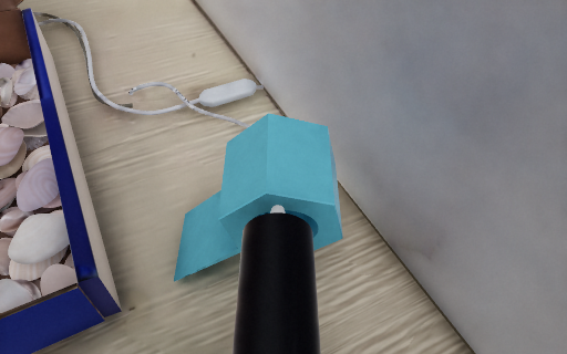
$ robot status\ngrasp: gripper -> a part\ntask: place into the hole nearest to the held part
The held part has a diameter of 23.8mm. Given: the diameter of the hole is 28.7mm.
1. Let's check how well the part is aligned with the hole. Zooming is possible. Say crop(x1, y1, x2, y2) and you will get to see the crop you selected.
crop(100, 4, 450, 354)
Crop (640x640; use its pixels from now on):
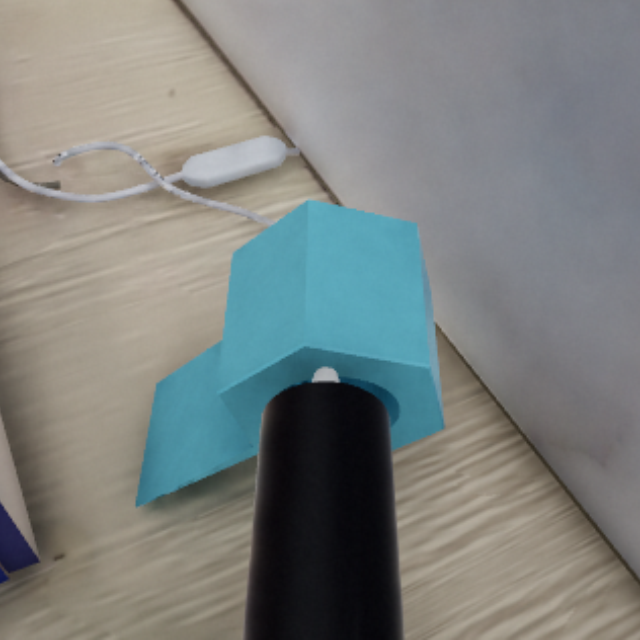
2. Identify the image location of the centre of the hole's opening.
(334, 412)
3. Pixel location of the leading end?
(325, 374)
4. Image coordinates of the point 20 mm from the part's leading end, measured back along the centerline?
(325, 459)
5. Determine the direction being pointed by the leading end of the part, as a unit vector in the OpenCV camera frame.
[0.00, -0.70, 0.72]
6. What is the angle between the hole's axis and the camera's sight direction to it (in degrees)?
60
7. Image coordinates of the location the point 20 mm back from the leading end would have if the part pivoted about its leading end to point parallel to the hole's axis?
(324, 467)
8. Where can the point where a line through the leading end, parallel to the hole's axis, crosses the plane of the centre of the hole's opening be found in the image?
(326, 361)
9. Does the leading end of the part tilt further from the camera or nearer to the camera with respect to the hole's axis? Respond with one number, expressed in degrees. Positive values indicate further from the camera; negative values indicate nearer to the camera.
+8
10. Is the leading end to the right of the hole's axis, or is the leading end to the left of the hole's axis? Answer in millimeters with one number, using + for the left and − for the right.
+1.9
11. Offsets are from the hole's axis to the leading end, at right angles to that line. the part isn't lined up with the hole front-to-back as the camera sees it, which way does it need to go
back, away from the camera
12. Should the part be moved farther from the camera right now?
Yes
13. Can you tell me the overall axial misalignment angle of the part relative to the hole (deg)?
8
